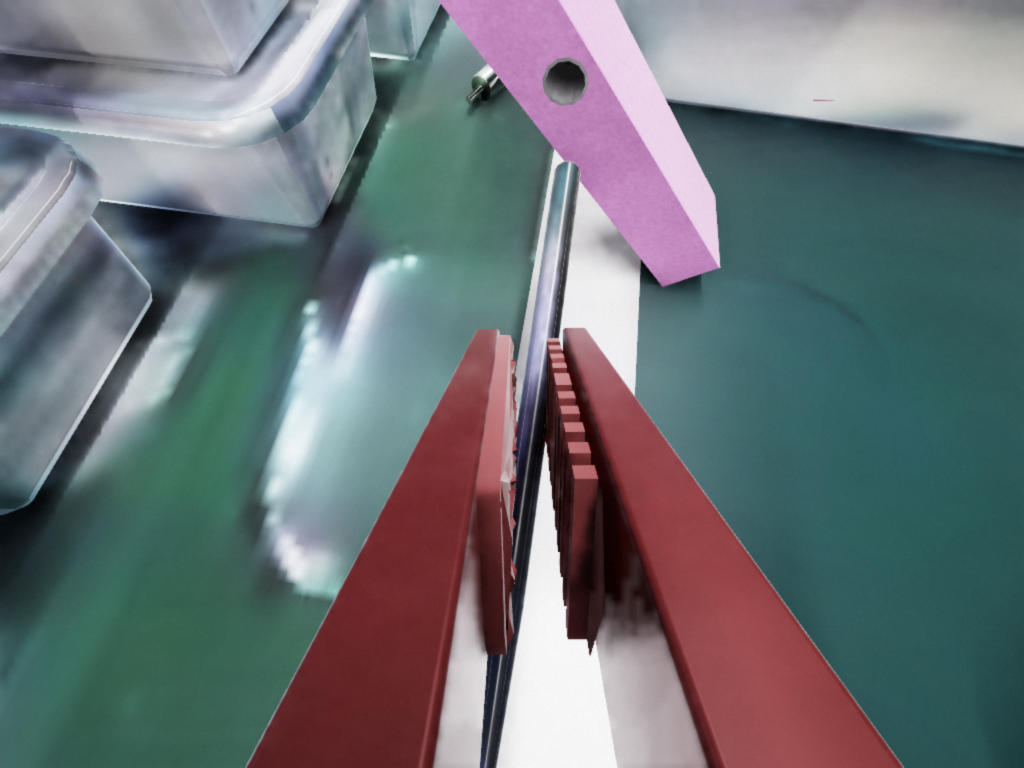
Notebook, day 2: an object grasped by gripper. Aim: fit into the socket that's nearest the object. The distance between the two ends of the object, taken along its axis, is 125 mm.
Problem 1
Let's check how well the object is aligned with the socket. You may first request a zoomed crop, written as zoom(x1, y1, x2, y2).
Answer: zoom(430, 0, 740, 310)
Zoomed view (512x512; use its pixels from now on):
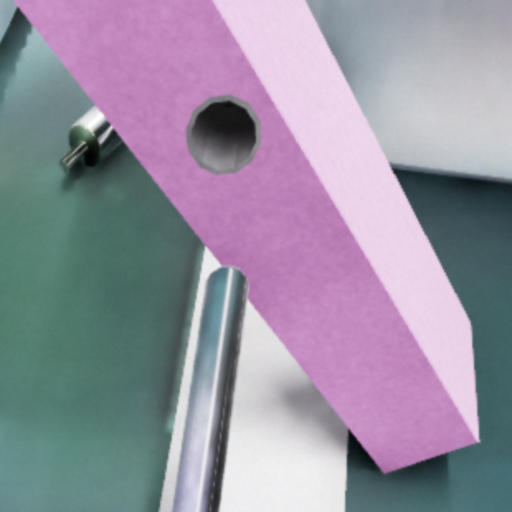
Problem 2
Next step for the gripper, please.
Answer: Swing the object's tail end 12 degrees nearer to the camera, pivoting on its leading end. Move the object 3.3 mm to the left and 3.5 mm nearer to the camera. Then push it straight in.
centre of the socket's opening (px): (223, 136)
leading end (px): (228, 276)
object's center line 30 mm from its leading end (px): (199, 486)
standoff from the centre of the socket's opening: 23.4 mm
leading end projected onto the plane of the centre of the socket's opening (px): (242, 164)
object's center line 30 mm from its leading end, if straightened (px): (204, 458)
